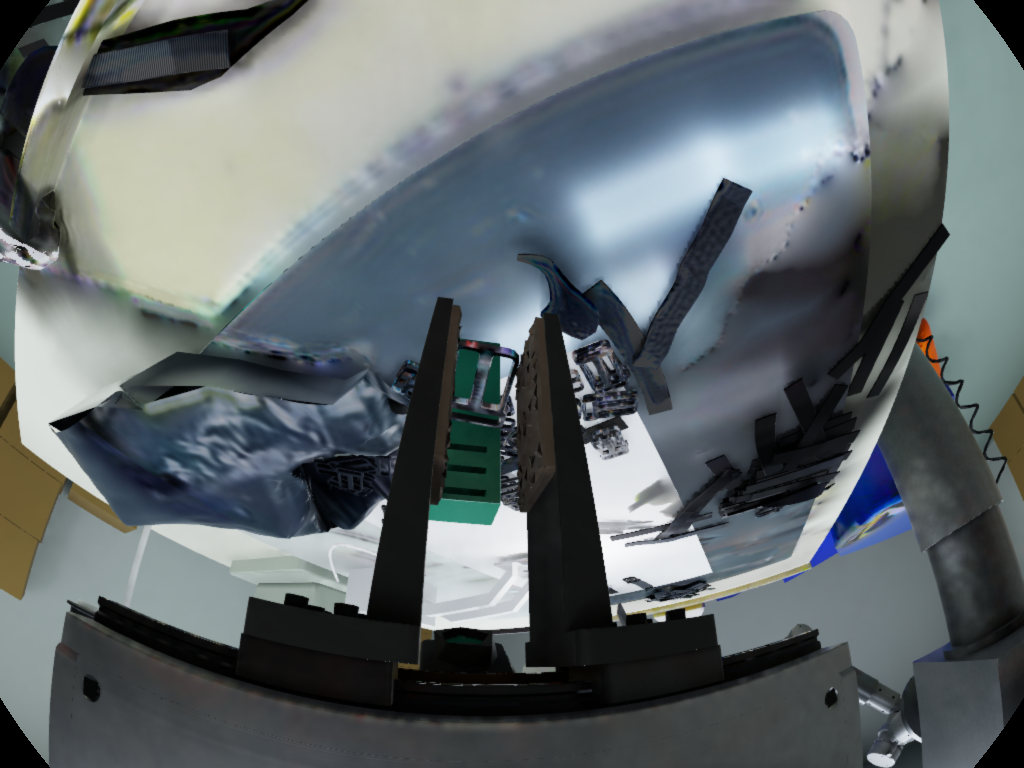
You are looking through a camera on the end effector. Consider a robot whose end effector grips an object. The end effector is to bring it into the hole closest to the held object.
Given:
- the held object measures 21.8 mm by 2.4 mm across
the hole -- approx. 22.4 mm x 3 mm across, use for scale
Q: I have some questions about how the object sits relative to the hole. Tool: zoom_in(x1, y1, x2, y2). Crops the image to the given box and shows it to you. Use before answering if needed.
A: zoom_in(370, 300, 570, 500)
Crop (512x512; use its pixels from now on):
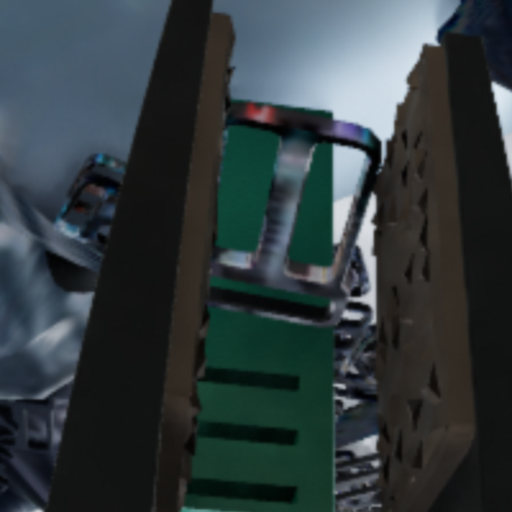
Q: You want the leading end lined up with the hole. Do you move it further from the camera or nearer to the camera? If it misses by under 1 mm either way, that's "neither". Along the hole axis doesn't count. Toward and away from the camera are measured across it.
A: neither
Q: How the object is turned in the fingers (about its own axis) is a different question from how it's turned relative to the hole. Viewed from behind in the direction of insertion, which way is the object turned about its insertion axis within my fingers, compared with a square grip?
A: Clockwise
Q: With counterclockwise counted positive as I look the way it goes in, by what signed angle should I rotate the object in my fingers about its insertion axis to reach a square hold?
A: 5°
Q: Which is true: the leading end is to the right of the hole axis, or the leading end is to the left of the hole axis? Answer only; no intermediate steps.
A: Right
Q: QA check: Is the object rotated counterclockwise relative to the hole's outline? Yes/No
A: No
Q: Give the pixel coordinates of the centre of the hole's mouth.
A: (229, 431)
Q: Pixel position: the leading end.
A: (259, 310)
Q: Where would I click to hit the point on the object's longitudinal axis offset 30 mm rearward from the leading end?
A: (293, 155)
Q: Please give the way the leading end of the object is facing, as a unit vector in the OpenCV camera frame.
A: [-0.20, 0.65, 0.73]
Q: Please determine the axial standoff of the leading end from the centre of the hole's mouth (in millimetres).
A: 34 mm
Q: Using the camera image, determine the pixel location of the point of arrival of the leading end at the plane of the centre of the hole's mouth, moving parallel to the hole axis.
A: (234, 430)
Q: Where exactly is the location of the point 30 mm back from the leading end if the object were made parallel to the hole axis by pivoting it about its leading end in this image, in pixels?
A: (292, 157)
